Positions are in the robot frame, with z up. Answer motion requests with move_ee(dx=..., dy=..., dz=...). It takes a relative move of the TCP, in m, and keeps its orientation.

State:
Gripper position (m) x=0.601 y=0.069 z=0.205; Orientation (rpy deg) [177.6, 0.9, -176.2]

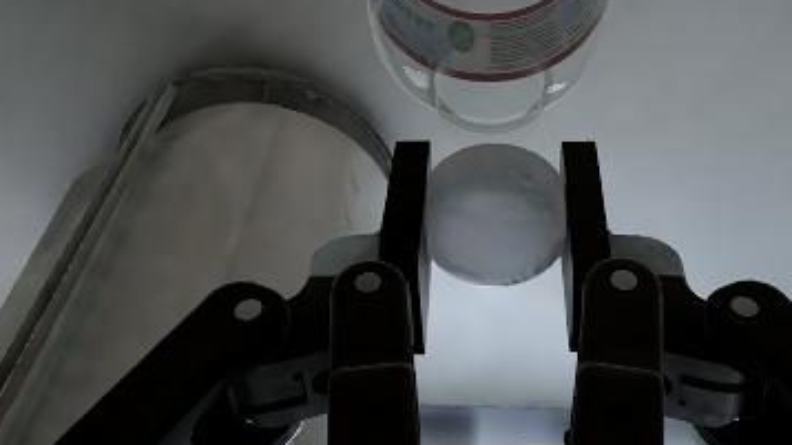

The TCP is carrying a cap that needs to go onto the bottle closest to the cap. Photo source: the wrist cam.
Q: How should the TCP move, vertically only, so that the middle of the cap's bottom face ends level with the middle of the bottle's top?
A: move_ee(dx=0.000, dy=0.000, dz=-0.020)
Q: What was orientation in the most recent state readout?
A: [177.6, 0.9, -176.2]
